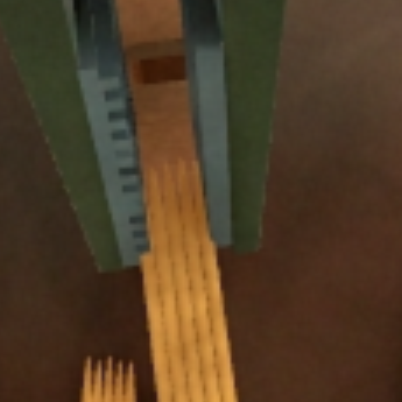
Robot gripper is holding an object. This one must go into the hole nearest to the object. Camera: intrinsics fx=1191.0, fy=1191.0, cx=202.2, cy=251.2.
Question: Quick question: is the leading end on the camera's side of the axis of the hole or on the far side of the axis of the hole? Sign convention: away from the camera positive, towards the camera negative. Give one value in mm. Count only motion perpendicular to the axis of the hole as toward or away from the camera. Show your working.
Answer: Leading end at (166, 163), hole at (181, 67)
Gap along the axis ≈ 13.9 mm
Pushed straight in, it lands at (155, 74)
Its miss has a component of 3.2 px away from the camera
Scale that way ≈ 3.33 px/mm
Offset = 3.2 / 3.33 = 1.0 mm
Answer: 1.0
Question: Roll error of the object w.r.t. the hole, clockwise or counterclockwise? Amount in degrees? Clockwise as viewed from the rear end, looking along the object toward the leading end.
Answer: Counterclockwise, 1 deg
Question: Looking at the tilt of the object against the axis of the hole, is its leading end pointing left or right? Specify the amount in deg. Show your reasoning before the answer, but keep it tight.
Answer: Leading end at (166, 163)
30 mm back along its center line: (193, 373)
If it were straight, that would be at (191, 374)
The difference has a component of 2.1 px right
At about 7.69 px/mm, that's 2.1 / 7.69 = 0.3 mm
Its rear end leans asin(0.3 / 30) = 1° that way, so its leading end points left
Answer: Left, 1 deg
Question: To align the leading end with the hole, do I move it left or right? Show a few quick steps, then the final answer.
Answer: Leading end at (166, 163), hole at (181, 67)
Gap along the axis ≈ 13.9 mm
Pushed straight in, it lands at (155, 74)
Its miss has a component of 26.3 px left
Scale that way ≈ 7.06 px/mm
Offset = 26.3 / 7.06 = 3.7 mm
Answer: Right
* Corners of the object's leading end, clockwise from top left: (133, 163), (196, 155), (197, 163), (135, 171)
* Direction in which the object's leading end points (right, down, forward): [-0.13, -0.94, 0.33]
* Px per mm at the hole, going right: 7.1
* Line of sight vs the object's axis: 66 deg
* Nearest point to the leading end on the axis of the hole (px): (192, 157)
